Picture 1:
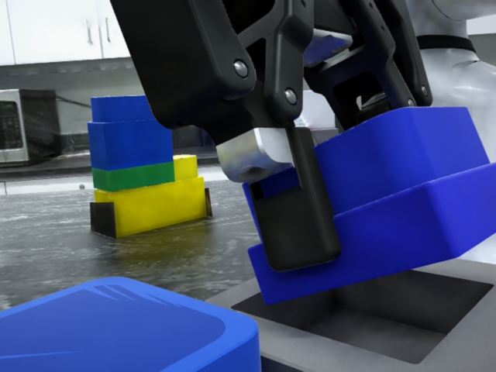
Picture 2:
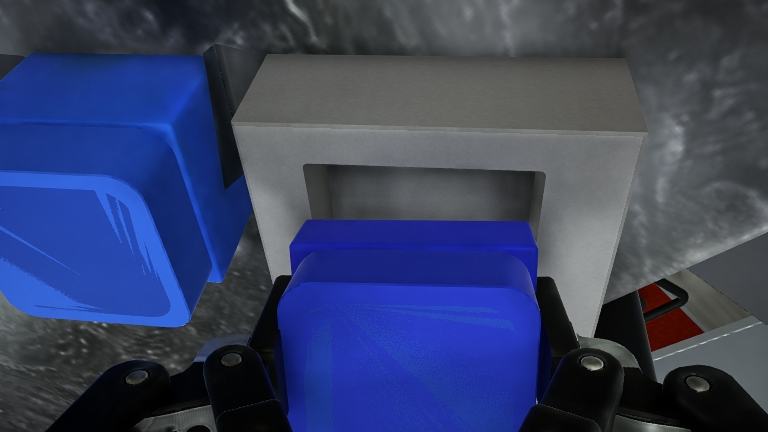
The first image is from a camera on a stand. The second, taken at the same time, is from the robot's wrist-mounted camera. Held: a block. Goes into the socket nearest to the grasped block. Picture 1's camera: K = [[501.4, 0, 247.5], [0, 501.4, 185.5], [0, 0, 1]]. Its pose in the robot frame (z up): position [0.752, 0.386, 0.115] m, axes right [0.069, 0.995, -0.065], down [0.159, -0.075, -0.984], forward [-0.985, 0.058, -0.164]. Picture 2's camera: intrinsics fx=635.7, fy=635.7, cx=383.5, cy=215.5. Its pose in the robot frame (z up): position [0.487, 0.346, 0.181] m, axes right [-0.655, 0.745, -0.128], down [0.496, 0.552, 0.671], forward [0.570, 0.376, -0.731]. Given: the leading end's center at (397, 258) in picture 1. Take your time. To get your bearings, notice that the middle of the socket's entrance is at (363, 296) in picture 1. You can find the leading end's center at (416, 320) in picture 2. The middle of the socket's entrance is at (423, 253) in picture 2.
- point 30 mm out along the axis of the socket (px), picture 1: (361, 209)
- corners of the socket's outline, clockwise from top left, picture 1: (228, 307), (332, 255), (495, 284), (417, 365)
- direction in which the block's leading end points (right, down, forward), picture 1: [0.32, 0.94, -0.13]
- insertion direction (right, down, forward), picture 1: [0.06, 0.98, 0.16]
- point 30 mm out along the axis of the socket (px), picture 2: (413, 334)
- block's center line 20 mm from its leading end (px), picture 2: (412, 357)
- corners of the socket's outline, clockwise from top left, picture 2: (301, 163), (546, 171), (523, 328), (329, 315)
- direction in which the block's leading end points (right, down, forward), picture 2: [0.10, -0.33, 0.94]
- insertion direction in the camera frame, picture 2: [0.13, -0.67, 0.73]
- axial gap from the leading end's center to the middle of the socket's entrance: 15.5 mm
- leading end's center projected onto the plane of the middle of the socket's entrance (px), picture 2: (420, 281)
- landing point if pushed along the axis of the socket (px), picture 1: (398, 305)
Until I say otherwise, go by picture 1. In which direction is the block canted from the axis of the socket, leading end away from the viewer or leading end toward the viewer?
toward
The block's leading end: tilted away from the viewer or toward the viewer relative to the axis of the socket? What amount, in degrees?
13° toward
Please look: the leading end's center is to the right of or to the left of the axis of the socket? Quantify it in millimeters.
10.8 mm right
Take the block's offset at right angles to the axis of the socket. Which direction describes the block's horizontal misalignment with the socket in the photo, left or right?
Right
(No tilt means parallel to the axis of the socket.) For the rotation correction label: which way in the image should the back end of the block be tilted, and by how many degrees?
Right, 19°
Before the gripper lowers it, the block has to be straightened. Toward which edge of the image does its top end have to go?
Right
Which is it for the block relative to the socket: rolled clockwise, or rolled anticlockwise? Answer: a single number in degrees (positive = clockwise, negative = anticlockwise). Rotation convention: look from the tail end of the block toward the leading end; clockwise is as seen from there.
-1
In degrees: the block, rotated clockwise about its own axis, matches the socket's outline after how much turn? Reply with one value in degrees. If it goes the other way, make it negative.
+1
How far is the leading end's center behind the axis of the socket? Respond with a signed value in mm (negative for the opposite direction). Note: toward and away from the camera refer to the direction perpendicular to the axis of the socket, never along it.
-6.7
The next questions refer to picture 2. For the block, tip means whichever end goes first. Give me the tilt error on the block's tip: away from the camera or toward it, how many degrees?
Away from the camera, 23°
